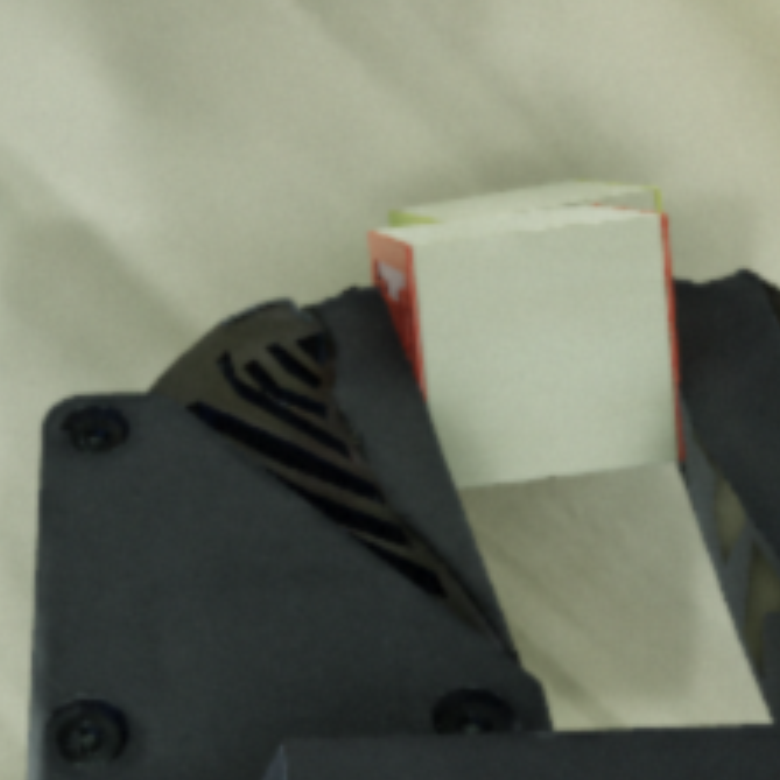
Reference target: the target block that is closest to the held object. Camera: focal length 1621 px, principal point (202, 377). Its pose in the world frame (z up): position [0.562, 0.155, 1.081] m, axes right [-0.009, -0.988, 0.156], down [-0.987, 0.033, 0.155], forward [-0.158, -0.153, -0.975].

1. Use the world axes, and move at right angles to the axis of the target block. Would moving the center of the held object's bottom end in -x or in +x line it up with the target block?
+x
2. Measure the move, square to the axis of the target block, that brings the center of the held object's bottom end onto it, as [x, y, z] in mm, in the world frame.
[1.4, -11.5, 0.0]
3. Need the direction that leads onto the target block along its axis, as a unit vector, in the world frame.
[0.00, 0.00, -1.00]
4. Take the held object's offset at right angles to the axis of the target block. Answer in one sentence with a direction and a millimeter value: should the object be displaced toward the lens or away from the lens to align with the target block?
It should be displaced 10 mm away from the lens.
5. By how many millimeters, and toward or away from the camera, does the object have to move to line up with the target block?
10 mm away from the camera.
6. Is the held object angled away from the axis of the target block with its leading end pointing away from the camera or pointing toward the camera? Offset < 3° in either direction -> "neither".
Away
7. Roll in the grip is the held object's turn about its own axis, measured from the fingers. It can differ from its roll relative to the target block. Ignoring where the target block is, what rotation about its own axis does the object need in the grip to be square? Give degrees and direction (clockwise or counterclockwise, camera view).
5.6° clockwise
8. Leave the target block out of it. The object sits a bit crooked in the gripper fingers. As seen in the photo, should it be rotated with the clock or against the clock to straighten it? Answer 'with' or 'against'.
with
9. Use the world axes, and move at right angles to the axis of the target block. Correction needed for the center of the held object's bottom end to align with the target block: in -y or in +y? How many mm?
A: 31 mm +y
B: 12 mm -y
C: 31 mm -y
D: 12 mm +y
B
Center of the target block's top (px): (565, 311)
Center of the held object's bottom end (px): (490, 326)
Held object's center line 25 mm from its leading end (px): (539, 350)
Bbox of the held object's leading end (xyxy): [366, 203, 611, 447]
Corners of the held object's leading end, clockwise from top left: (366, 231), (593, 203), (611, 419), (388, 447)
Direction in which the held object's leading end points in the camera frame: [-0.05, -0.14, 0.99]
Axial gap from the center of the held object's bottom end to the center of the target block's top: 3 mm
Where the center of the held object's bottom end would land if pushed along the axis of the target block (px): (483, 323)
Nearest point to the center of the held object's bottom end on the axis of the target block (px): (573, 313)
